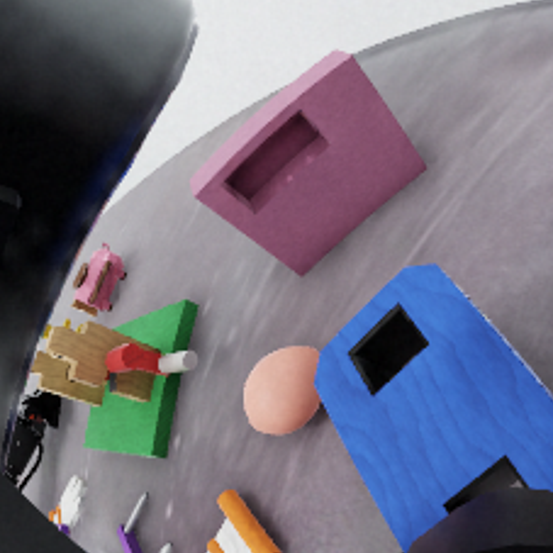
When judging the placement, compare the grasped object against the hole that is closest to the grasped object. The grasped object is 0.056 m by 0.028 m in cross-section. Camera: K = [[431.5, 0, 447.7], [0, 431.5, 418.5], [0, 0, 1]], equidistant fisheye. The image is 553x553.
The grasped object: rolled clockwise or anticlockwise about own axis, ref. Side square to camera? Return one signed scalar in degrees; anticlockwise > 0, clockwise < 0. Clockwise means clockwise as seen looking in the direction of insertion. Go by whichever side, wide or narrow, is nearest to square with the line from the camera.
15

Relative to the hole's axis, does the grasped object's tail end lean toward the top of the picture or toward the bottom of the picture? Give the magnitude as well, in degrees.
0°

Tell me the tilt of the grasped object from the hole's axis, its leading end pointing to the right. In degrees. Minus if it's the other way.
1

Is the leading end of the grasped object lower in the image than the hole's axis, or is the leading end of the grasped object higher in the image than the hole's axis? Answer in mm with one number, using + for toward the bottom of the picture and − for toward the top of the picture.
9.3

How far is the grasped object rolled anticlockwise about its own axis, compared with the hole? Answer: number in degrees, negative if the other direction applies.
5

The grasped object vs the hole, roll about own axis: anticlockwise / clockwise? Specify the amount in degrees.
anticlockwise, 5°
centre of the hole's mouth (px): [276, 163]
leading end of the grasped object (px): [384, 324]
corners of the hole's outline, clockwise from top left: [219, 185], [300, 109], [331, 144], [255, 214]
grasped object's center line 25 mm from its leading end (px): [418, 374]
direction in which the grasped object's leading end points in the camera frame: [-0.52, -0.75, 0.40]

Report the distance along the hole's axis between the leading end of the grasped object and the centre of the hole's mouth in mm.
Hard to tell from this far: about 116 to 142 mm. A closer look would settle it.
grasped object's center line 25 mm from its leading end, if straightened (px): [419, 374]
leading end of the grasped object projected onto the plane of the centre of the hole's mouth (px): [278, 177]
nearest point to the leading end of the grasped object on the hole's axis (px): [383, 305]
